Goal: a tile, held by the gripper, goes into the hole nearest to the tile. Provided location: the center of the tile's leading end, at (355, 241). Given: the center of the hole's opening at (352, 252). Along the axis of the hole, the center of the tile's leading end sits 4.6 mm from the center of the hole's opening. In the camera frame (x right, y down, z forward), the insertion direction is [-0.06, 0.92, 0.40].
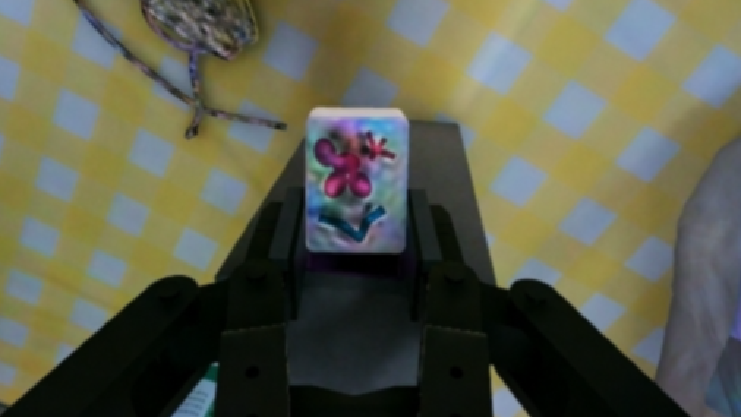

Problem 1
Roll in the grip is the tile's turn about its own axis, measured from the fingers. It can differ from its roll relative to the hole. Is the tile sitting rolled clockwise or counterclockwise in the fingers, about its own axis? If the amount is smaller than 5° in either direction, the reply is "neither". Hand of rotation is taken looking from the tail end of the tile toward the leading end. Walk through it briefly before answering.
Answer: Across its leading end, its midline runs from (308, 240) to (401, 241)
Square in the fingers, that would run from (308, 239) to (401, 242)
So it's rolled about 0°
=> neither
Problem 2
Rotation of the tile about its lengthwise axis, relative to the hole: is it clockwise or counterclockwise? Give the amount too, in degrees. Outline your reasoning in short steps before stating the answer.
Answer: Across its leading end, its midline runs from (308, 240) to (401, 241)
Matched to the hole, that would run from (309, 237) to (401, 244)
So it's rolled about 7° counterclockwise
=> 7° counterclockwise
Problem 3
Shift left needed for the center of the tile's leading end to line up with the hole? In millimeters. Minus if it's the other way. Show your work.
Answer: Leading end at (355, 241), hole at (352, 252)
Gap along the axis ≈ 4.6 mm
Pushed straight in, it lands at (354, 252)
Its miss has a component of 1.8 px right
Scale that way ≈ 3.02 px/mm
Offset = 1.8 / 3.02 = 0.6 mm
=> +0.6
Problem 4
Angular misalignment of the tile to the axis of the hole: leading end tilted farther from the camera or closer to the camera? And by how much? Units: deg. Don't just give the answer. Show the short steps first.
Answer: Leading end at (355, 241)
30 mm back along its center line: (358, 151)
If it were straight, that would be at (359, 157)
The difference has a component of 6.5 px farther from the camera
At about 1.28 px/mm, that's 6.5 / 1.28 = 5.1 mm
Its tail end leans asin(5.1 / 30) = 10° that way, so its leading end points closer to the camera
=> 10° closer
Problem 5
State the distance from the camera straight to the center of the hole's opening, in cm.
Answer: 15.8 cm
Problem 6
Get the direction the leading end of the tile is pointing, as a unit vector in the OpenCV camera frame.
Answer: [-0.04, 0.97, 0.24]
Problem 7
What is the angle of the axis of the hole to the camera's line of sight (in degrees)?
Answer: 55
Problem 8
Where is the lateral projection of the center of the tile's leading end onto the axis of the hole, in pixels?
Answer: (353, 240)
